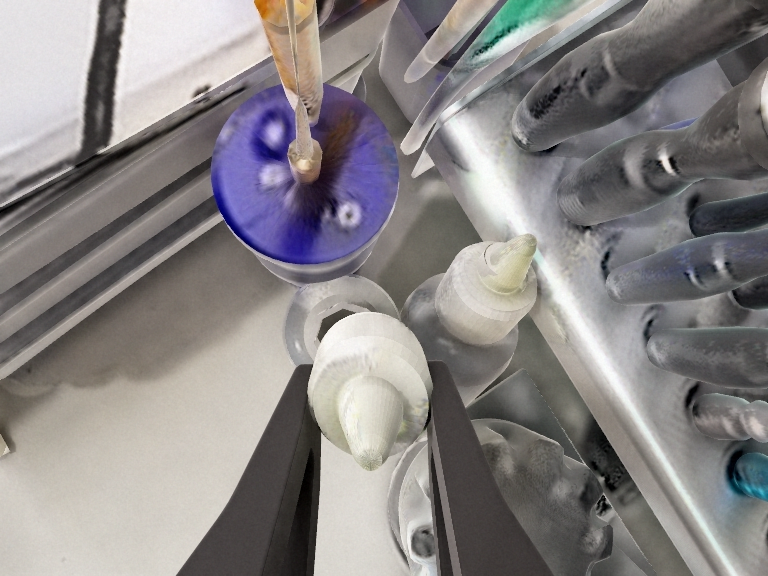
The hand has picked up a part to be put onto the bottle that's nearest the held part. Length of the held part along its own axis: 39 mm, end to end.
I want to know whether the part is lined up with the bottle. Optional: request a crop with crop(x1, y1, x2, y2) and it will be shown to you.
crop(290, 270, 520, 500)
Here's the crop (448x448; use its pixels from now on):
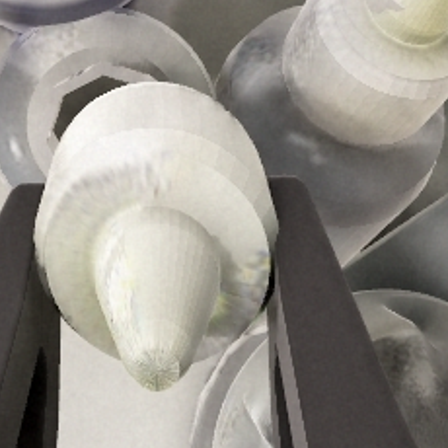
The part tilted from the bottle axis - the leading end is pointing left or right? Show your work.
Leading end at [157, 183]
30 mm back along its center line: [149, 306]
If it were straight, that would be at [175, 231]
The difference has a component of 25.7 px left
At about 12.46 px/mm, that's 25.7 / 12.46 = 2.1 mm
Its back end leans asin(2.1 / 30) = 4° that way, so its leading end points right
Answer: right
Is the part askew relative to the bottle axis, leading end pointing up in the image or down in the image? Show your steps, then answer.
Leading end at [157, 183]
30 mm back along its center line: [149, 306]
If it were straight, that would be at [175, 231]
The difference has a component of 76.7 px down in the image
At about 12.49 px/mm, that's 76.7 / 12.49 = 6.1 mm
Its back end leans asin(6.1 / 30) = 12° that way, so its leading end points up in the image
Answer: up
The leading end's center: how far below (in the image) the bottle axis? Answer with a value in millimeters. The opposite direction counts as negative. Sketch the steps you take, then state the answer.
Leading end at [157, 183], bottle at [107, 137]
Gap along the axis ≈ 19.3 mm
Pushed straight on, it lands at [149, 163]
Its miss has a component of 26.7 px down in the image
Scale that way ≈ 8.08 px/mm
Offset = 26.7 / 8.08 = 3.3 mm
Answer: +3.3
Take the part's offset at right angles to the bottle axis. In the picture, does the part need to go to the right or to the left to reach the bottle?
It needs to go to the left.
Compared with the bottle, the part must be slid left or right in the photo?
Left
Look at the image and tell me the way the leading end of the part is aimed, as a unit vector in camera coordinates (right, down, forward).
[0.00, -0.20, 0.98]
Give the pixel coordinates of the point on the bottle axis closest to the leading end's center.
[108, 152]
